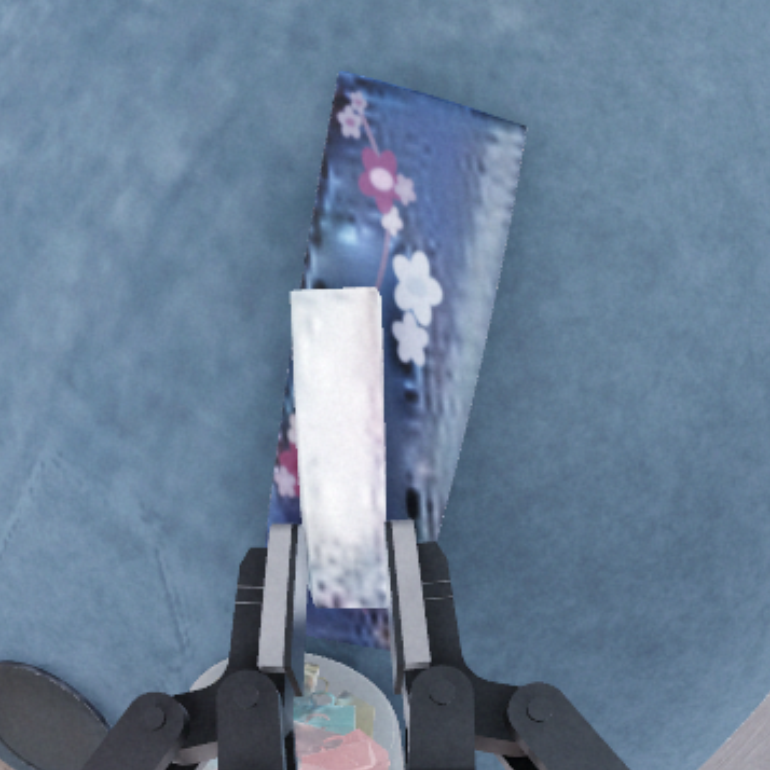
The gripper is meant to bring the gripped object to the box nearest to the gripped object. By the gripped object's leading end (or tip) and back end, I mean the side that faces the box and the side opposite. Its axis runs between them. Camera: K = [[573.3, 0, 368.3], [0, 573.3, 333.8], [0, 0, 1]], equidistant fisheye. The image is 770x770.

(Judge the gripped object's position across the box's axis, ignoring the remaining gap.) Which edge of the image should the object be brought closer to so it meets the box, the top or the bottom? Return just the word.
top

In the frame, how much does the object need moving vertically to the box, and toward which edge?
15 mm, toward the top edge

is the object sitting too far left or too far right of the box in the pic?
too far left
